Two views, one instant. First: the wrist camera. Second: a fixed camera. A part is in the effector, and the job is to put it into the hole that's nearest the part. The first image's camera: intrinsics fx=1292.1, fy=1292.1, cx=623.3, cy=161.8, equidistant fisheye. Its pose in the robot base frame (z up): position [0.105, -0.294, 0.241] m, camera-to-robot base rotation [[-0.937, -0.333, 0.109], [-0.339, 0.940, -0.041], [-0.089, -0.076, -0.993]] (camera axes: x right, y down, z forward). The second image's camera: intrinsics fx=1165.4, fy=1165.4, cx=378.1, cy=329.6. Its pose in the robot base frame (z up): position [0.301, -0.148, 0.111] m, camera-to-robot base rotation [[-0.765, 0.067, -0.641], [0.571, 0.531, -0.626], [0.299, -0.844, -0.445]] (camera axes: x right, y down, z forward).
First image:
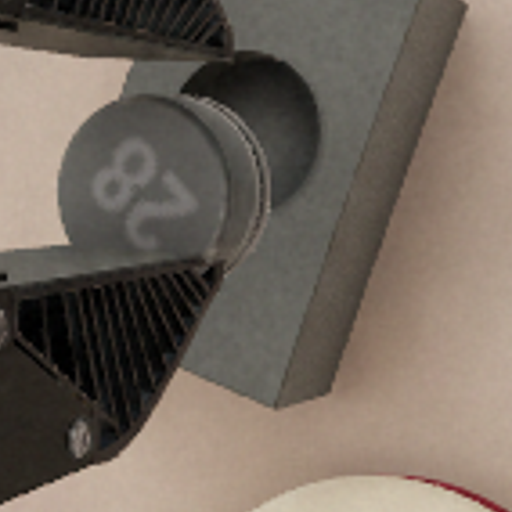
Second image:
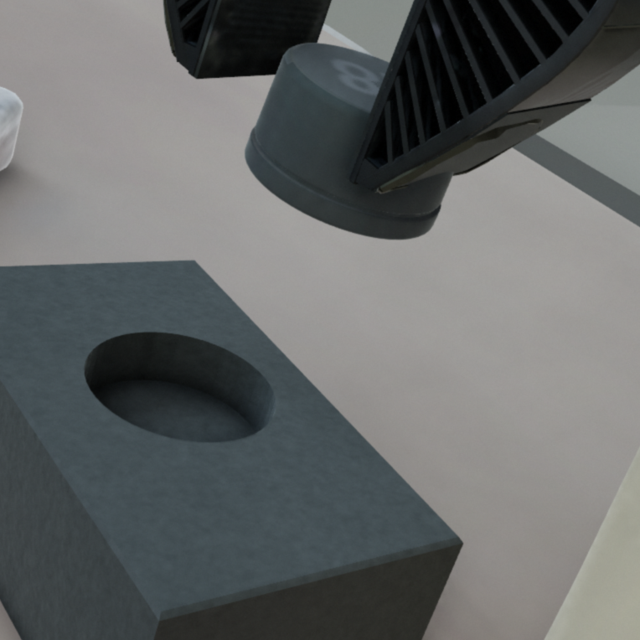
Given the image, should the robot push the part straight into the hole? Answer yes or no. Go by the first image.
No. Tilt the part's back end 4.0° toward the top of the picture, pivoting on its leading end. Move the part 12.0 mm toward the top of the picture and 9.4 mm further from the camera. Then guide it straight in.
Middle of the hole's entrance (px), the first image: x=241, y=133
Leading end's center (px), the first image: x=183, y=191
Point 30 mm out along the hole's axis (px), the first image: x=177, y=116
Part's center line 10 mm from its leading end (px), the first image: x=158, y=192
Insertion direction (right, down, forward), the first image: [0.09, 0.08, 0.99]
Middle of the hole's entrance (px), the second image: x=182, y=383
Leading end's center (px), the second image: x=339, y=187
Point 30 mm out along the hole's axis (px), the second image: x=225, y=225
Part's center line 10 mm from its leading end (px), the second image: x=363, y=129
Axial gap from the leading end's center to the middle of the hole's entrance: 42.0 mm
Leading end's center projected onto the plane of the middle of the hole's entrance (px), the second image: x=268, y=411
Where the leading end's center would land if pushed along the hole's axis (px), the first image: x=273, y=203

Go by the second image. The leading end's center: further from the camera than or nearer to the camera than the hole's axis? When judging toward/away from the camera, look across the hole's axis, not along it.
Nearer

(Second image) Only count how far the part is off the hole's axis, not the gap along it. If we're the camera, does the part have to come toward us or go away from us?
away from us
